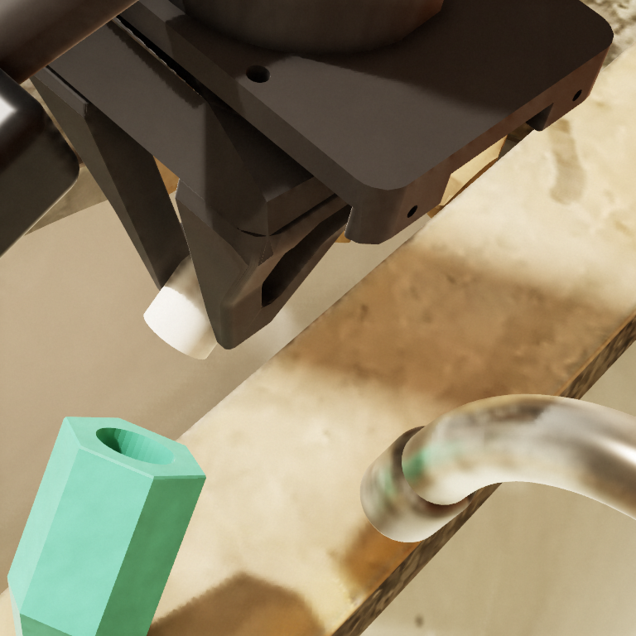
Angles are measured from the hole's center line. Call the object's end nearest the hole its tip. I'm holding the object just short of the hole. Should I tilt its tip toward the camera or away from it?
Toward the camera.

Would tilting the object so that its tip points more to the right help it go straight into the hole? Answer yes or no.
yes
